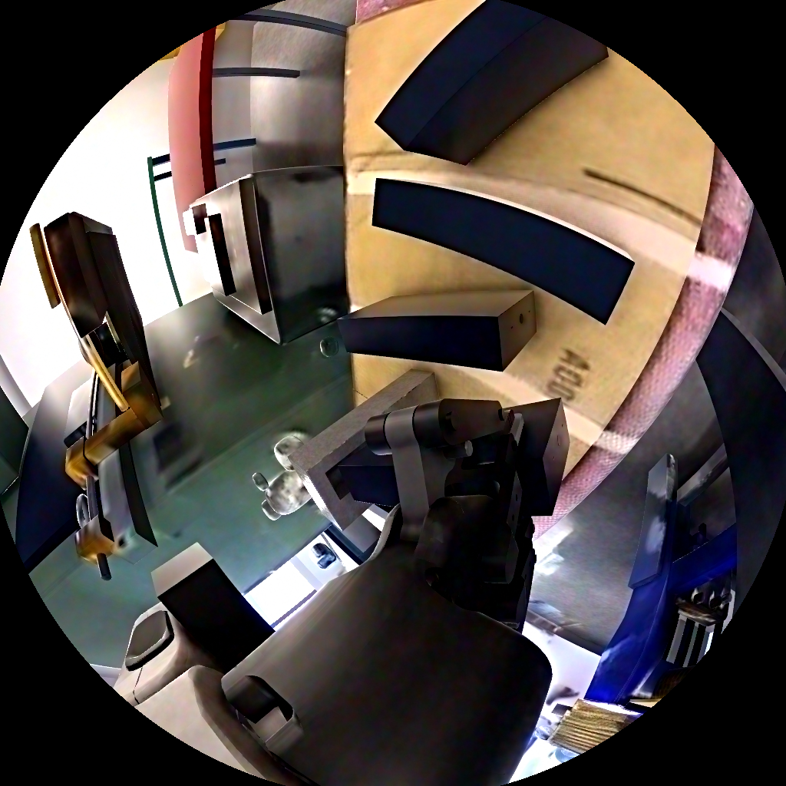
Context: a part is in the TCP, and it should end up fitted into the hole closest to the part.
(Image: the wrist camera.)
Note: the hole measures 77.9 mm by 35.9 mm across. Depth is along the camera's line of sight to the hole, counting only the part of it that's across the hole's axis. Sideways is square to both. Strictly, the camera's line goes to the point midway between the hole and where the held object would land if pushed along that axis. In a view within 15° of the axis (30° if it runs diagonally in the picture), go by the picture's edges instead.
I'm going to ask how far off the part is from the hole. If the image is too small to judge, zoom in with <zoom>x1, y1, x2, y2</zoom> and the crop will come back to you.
<zoom>180, 360, 590, 770</zoom>
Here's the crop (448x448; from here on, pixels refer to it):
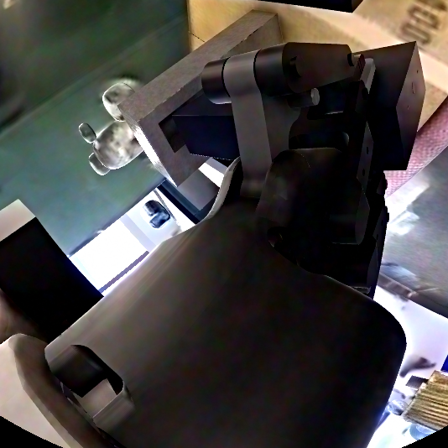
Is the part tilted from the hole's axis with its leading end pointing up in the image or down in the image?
down
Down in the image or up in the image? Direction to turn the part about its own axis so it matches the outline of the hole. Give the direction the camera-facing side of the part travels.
down
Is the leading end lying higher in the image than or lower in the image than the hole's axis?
higher
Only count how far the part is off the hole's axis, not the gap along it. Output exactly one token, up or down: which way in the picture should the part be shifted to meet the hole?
down
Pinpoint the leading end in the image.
(214, 110)
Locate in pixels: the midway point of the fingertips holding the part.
(363, 104)
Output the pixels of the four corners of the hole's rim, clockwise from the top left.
(157, 123), (226, 68), (236, 99), (174, 153)
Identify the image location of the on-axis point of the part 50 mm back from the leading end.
(262, 109)
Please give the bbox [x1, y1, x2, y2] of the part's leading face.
[171, 71, 248, 154]
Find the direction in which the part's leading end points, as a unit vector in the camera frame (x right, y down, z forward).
[-0.71, 0.19, 0.68]
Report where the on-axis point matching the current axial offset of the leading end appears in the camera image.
(212, 116)
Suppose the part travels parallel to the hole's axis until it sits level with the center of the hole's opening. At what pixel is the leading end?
(202, 104)
